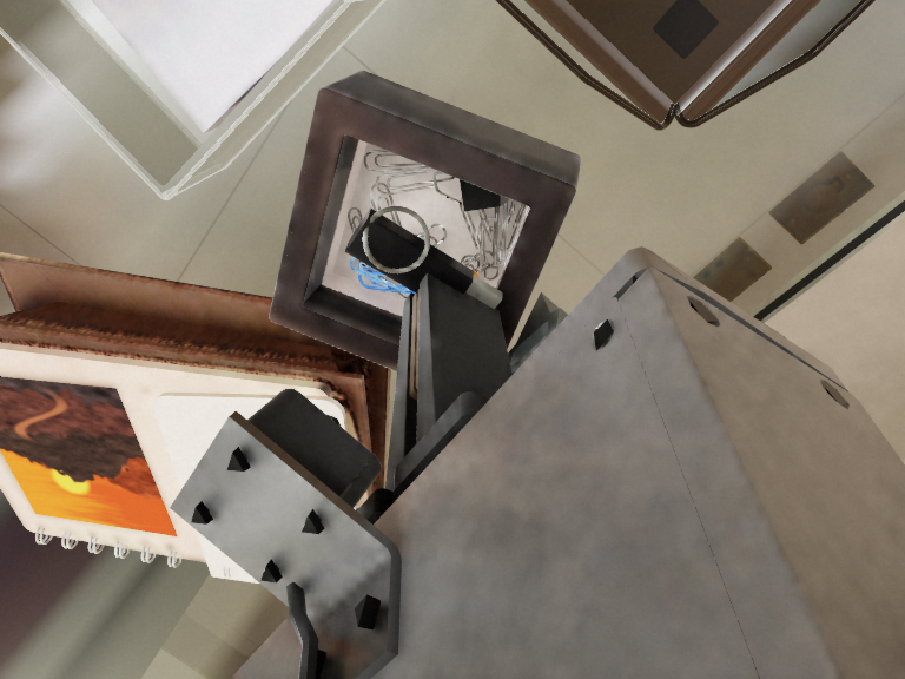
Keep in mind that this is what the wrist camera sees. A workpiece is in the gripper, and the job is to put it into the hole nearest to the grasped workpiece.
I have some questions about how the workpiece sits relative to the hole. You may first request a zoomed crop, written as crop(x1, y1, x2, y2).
crop(330, 90, 610, 370)
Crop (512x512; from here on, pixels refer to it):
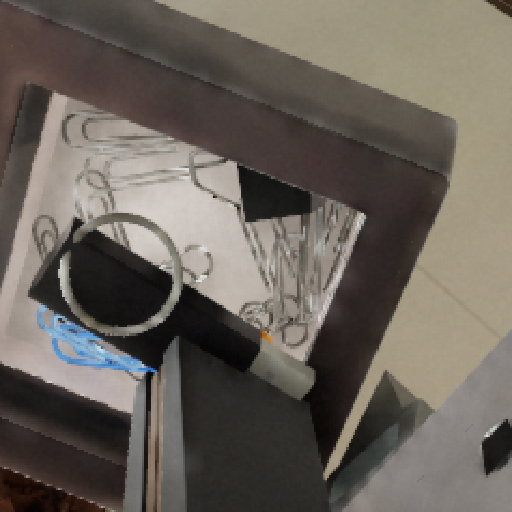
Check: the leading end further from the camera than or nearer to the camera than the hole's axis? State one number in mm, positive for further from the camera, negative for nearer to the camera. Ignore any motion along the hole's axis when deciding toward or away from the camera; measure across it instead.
-4.4
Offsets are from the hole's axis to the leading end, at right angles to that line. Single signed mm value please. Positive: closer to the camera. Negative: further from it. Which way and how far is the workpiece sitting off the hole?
4.4
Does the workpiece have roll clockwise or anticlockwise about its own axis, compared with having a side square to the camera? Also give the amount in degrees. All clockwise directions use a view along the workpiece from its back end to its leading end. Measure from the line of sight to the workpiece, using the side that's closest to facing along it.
28° clockwise
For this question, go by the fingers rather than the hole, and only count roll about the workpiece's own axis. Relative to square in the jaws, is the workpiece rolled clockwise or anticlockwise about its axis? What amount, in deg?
1° clockwise
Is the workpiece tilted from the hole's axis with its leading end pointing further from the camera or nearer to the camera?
Further
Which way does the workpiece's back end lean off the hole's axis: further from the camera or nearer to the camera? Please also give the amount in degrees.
8° nearer
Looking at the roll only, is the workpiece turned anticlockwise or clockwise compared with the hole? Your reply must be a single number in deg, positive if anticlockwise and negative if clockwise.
0
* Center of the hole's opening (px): (363, 463)
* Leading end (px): (294, 400)
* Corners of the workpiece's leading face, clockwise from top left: (315, 369), (315, 383), (273, 432), (273, 417)
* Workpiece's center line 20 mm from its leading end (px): (194, 341)
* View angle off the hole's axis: 75°
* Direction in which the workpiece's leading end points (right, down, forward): [0.83, 0.47, 0.30]
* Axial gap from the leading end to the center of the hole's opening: 17.4 mm
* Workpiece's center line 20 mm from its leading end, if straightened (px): (204, 322)
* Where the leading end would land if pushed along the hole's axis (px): (369, 466)
